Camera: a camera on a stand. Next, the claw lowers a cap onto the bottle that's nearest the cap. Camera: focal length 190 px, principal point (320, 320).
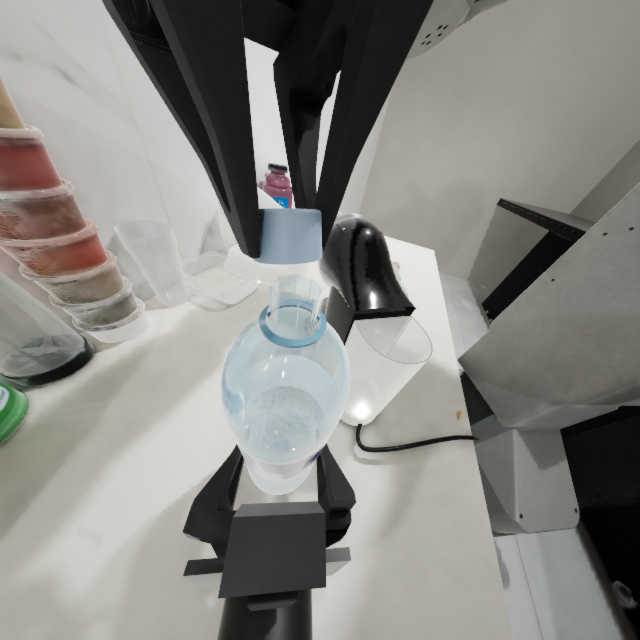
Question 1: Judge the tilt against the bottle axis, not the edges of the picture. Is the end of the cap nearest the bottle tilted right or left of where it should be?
right
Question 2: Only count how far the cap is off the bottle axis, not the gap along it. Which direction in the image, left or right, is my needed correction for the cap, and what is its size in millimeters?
Right, 4.3 mm
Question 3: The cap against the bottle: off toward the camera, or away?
away
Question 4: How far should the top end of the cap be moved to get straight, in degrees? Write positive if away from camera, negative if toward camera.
-15°
